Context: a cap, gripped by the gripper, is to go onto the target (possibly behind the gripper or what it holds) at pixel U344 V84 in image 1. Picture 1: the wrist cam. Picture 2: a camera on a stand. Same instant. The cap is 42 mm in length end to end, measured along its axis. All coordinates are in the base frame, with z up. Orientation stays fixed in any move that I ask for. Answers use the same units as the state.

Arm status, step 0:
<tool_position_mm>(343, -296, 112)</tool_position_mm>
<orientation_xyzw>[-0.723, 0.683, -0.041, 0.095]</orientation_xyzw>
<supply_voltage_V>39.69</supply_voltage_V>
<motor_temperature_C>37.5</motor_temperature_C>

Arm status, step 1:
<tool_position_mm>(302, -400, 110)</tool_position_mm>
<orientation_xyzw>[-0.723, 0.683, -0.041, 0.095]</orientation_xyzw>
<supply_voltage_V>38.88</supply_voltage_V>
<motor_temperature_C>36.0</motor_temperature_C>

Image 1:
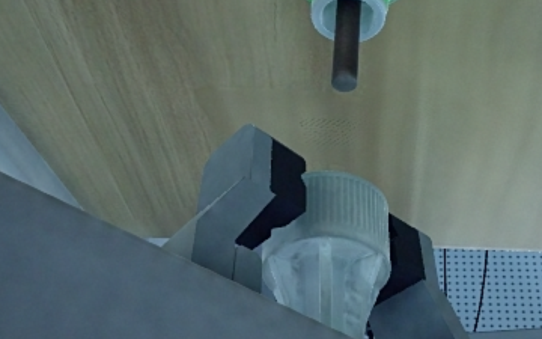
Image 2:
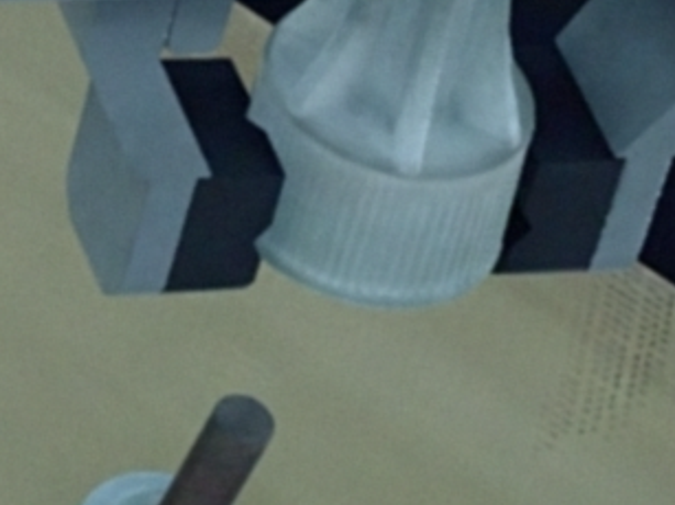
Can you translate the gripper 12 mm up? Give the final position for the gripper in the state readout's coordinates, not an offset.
(302, -400, 122)
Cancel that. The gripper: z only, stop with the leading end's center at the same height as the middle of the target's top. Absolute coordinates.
(302, -400, 72)
